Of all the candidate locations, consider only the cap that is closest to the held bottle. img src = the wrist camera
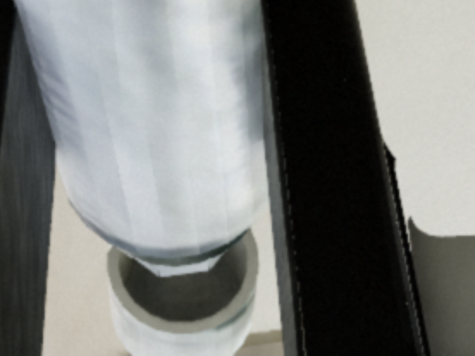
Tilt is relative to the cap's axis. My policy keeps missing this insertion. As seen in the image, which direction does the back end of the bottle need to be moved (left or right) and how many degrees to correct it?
Right, 4 degrees
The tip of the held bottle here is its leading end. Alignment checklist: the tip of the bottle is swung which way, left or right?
right
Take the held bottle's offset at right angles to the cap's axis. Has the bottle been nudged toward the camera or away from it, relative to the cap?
Toward it
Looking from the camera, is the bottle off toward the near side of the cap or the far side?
Near side
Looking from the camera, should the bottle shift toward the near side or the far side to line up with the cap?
Far side
